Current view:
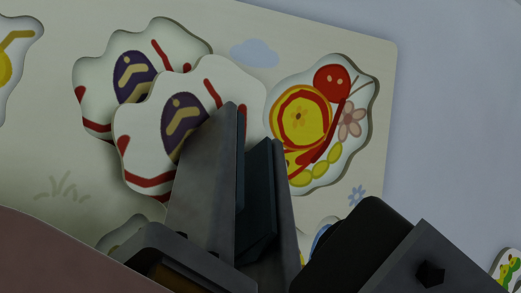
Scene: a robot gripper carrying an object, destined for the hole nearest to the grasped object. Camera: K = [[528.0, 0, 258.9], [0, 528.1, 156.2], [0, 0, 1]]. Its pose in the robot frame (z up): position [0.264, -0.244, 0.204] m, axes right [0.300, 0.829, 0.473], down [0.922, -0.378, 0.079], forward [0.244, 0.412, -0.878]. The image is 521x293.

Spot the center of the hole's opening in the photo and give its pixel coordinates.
[159, 105]

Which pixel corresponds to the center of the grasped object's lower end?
[203, 152]

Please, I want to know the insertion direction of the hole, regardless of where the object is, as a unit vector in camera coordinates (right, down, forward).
[-0.47, -0.08, 0.88]

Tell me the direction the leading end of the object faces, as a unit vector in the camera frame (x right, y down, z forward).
[-0.47, -0.11, 0.87]

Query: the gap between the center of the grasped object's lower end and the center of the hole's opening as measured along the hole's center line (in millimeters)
28.5

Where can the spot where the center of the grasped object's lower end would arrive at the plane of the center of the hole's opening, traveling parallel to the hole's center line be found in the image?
[175, 147]

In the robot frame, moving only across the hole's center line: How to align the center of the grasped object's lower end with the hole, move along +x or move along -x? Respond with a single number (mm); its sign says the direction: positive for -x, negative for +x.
17.5

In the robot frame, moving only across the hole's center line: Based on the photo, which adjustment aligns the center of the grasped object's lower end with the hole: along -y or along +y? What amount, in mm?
0.1 mm -y

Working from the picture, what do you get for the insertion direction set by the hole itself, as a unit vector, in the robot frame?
[0.00, 0.00, -1.00]

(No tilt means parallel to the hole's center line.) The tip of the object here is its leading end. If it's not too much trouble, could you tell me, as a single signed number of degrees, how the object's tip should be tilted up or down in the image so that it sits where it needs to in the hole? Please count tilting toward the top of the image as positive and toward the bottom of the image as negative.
-2°

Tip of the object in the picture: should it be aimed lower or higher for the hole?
lower

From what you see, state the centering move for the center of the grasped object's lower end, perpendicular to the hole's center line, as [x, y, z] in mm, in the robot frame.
[-17.5, -0.1, 0.0]

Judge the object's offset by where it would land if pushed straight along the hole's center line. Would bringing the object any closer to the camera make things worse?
No

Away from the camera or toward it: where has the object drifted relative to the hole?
Away from it

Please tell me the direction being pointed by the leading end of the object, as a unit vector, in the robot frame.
[-0.03, 0.01, -1.00]

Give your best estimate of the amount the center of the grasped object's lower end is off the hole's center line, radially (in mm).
17.5
